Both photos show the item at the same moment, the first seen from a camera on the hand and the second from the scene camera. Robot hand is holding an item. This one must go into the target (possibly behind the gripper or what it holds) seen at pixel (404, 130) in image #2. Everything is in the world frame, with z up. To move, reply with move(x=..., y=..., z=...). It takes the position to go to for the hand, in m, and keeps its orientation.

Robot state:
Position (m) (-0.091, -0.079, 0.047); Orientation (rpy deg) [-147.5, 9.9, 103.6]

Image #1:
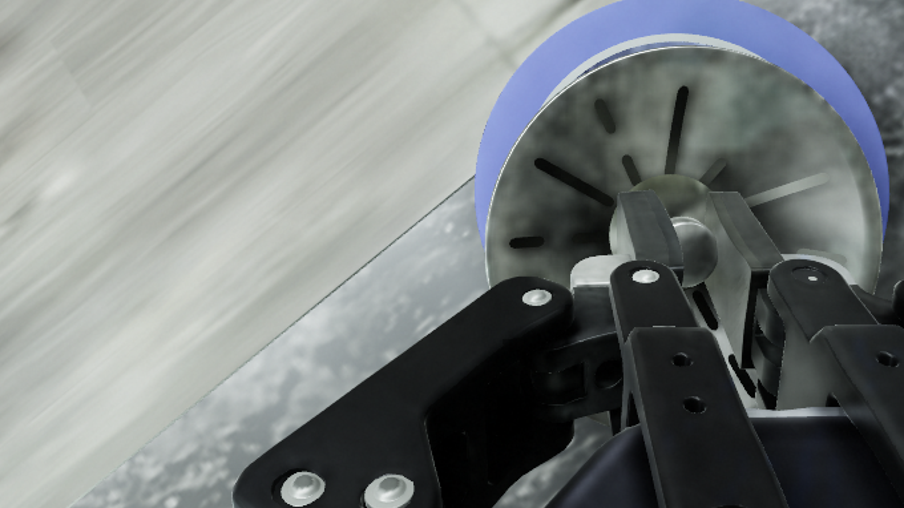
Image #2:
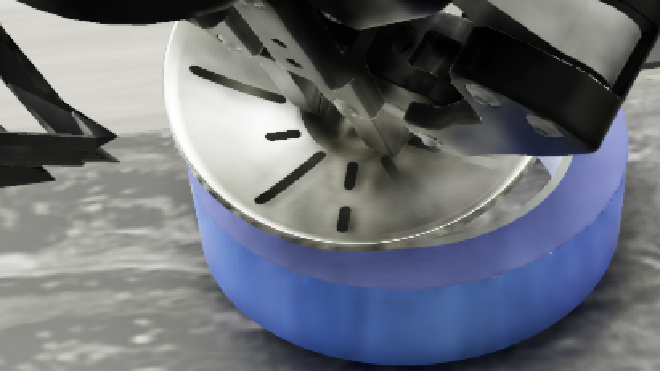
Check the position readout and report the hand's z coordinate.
0.047 m
